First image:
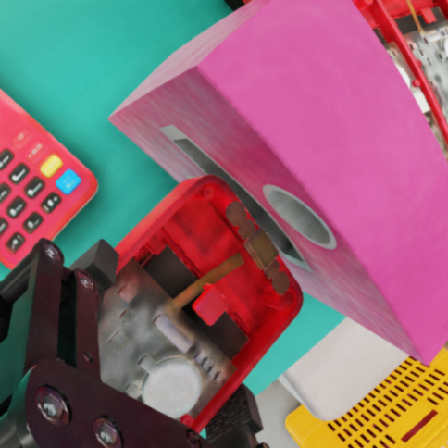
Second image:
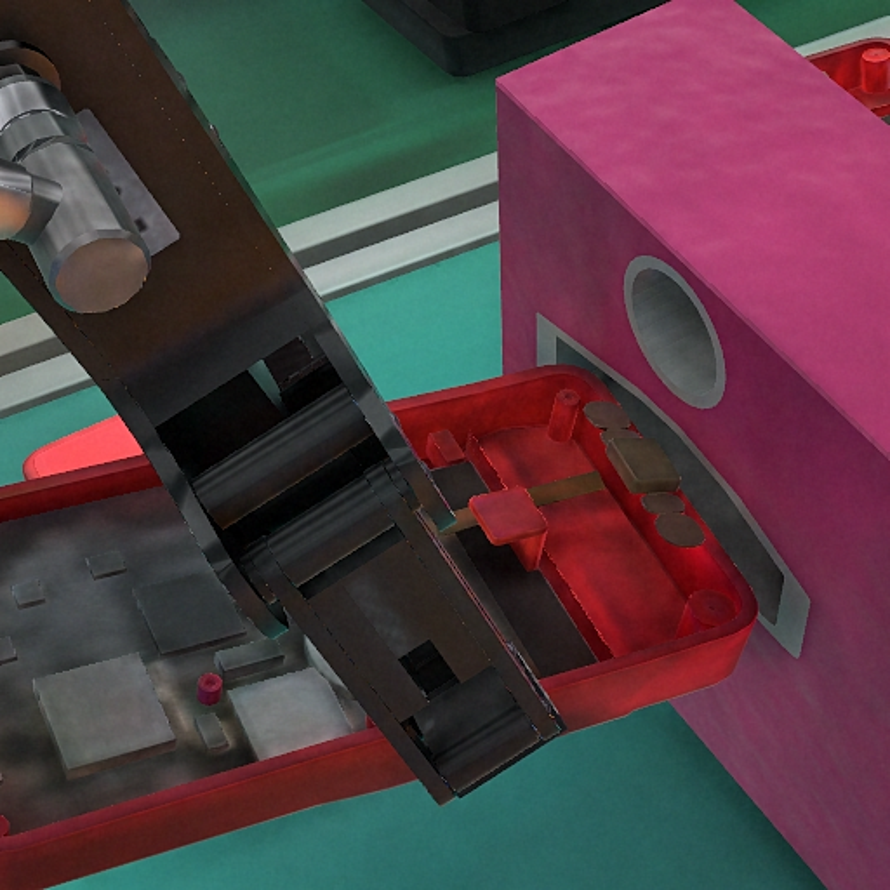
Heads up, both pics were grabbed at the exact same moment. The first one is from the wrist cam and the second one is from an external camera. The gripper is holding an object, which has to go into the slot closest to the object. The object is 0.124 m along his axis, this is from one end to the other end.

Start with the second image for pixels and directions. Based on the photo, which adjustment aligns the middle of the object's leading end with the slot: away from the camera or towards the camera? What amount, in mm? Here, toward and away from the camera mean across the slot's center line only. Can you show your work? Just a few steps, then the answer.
The second image: leading end at (669, 499), slot at (662, 464)
The first image: leading end at (259, 237), slot at (246, 203)
Let g be the gap along the axis, d the offset away from the second image's camera, and s the offset downward in the second image
s ≈ 5.5 mm
In the second image it looks 1.7 mm out along the axis: 0.91 g + 0.41 d = 1.7
In the first image it looks 11.1 mm across the axis (right is positive): -0.83 d + 0.56 s = 11.1
Solving: g = 6.2 mm, d = -9.7 mm
Answer: 9.7 mm away
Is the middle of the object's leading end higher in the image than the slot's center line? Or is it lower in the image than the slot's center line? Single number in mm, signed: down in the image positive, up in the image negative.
+5.5
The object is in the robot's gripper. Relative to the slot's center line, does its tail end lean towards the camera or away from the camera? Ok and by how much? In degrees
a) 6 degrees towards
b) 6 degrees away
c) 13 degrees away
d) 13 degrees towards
a
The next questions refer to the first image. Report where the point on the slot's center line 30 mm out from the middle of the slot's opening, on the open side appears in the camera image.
(189, 268)
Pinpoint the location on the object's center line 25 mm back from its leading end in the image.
(213, 289)
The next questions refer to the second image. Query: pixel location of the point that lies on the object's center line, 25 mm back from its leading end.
(534, 533)
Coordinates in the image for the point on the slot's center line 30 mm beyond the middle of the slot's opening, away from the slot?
(514, 544)
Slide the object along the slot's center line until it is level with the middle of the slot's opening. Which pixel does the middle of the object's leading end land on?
(700, 482)
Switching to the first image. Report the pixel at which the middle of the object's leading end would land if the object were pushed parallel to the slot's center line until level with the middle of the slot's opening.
(271, 224)
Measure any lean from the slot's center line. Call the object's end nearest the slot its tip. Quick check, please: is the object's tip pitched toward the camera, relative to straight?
No
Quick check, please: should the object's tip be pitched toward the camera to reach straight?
Yes
